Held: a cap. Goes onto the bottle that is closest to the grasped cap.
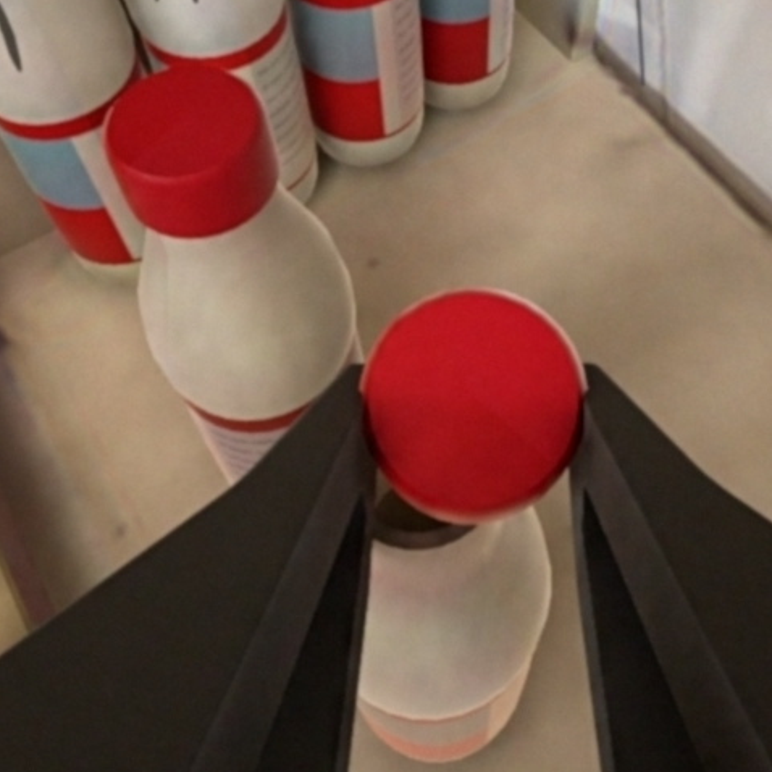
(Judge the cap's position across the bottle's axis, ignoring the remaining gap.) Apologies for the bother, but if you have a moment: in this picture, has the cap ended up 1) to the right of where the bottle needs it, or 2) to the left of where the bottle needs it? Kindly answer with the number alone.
1

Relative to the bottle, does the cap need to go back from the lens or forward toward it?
Forward toward the lens, 3.6 mm.

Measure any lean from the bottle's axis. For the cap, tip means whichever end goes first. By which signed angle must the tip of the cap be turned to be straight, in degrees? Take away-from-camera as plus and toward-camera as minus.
-15°
